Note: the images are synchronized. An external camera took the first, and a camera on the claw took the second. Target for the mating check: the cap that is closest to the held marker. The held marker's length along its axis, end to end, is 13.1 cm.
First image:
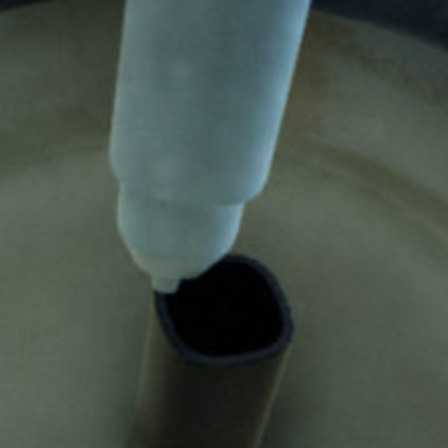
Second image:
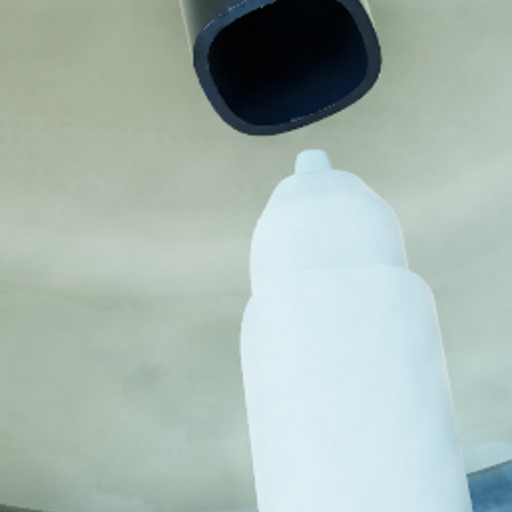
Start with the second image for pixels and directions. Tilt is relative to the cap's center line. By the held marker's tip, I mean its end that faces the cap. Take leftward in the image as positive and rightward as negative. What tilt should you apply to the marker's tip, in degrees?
4°

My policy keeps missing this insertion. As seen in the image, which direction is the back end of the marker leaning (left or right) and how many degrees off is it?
Left, 4 degrees

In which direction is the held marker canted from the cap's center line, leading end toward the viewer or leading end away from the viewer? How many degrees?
Away, 2°

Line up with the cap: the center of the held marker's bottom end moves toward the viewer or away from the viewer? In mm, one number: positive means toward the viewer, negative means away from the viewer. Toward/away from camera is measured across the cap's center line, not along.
8

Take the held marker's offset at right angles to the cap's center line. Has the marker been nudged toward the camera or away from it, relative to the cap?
Away from it

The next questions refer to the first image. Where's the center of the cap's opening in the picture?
(222, 307)

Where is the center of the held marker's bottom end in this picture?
(164, 286)

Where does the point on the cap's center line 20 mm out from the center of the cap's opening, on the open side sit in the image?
(243, 215)

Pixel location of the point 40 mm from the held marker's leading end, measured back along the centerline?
(206, 46)

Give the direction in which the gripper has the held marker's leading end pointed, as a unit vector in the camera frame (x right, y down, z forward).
[0.00, 0.72, 0.70]

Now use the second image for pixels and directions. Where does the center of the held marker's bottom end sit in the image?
(311, 157)

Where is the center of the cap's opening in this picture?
(288, 60)

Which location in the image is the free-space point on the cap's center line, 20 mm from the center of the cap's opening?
(325, 198)

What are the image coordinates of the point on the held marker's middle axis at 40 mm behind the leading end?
(354, 453)

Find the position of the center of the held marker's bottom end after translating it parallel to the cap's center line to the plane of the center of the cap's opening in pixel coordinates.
(301, 122)

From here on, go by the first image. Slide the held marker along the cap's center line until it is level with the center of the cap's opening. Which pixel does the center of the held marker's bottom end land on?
(161, 309)

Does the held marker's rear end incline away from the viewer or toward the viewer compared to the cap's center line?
Away

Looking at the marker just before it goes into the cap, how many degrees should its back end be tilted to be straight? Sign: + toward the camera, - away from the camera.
+5°

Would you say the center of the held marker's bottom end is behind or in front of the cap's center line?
In front

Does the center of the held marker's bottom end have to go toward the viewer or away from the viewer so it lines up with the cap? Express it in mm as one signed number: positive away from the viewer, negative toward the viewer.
2

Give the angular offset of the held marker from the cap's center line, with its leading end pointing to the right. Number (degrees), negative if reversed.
-1
